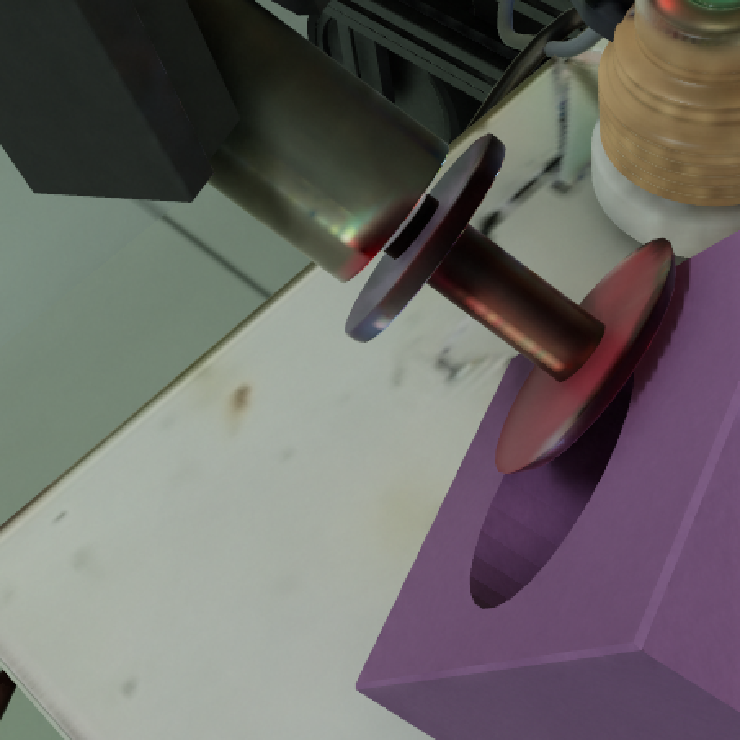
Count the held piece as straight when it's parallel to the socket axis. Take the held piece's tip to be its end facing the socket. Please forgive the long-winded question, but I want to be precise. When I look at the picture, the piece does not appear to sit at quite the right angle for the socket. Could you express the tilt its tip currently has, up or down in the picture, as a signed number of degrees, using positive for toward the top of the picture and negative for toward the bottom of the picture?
-4.6°
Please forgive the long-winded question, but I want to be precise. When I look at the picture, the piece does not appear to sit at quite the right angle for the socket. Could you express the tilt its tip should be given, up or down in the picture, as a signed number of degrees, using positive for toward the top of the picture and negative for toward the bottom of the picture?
+4.6°
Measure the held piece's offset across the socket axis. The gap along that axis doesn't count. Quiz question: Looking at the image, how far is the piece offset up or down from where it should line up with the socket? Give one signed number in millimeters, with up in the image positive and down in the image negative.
+13.2 mm
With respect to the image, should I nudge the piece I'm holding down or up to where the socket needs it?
down
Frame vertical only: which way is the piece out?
Toward the top
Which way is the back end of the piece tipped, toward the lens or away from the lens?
Away from the lens
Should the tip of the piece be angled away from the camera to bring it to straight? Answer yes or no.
yes
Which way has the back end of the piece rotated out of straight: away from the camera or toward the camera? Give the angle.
Away from the camera, 1.7°
